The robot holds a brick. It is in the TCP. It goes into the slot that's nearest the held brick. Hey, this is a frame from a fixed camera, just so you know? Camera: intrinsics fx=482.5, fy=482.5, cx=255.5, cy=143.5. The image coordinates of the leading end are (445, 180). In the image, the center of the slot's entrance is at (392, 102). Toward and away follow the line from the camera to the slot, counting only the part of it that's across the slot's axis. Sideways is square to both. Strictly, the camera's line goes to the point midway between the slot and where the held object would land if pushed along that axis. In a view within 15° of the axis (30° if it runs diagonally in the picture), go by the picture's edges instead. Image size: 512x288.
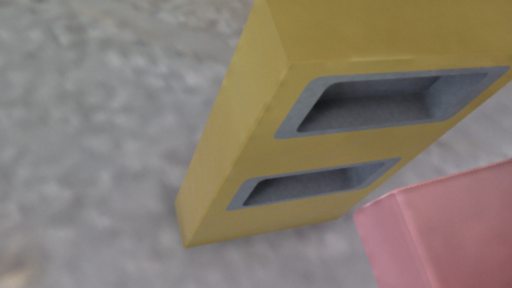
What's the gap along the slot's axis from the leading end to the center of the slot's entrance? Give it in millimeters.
30.7 mm

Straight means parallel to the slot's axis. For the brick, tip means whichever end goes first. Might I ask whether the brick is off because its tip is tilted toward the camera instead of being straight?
Yes

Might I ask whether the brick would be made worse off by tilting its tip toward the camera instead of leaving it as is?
Yes

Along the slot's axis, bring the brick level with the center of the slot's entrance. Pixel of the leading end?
(407, 98)

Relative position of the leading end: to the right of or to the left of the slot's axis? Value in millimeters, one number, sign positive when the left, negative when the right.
-4.9

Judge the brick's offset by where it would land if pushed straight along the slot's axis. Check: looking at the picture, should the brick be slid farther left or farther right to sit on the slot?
Farther left

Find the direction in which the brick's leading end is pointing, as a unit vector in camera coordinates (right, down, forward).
[-0.30, -0.91, 0.28]

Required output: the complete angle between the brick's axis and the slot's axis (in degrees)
7°
